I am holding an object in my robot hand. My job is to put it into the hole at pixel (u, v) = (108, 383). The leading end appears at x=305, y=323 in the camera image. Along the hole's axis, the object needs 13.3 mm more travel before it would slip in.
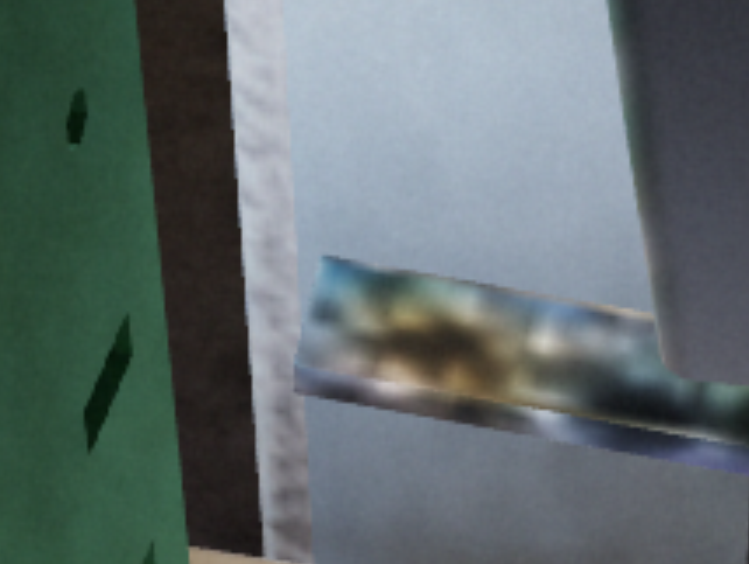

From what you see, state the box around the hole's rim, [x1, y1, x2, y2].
[83, 310, 132, 457]

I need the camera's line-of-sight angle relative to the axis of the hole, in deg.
75

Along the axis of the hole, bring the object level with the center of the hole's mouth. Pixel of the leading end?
x=93, y=289

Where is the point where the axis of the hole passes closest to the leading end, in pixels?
x=313, y=416

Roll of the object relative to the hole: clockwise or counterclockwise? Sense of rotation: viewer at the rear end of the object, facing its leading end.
Counterclockwise

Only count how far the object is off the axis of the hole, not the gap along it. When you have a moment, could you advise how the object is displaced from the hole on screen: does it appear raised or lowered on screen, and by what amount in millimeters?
Raised, 5.5 mm

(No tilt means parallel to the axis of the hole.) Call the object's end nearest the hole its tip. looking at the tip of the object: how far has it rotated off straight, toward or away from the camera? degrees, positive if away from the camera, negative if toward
-6°

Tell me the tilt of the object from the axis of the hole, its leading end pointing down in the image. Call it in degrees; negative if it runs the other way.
-1

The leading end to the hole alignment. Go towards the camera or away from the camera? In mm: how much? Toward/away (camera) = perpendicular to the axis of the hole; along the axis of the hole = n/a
6.5 mm away
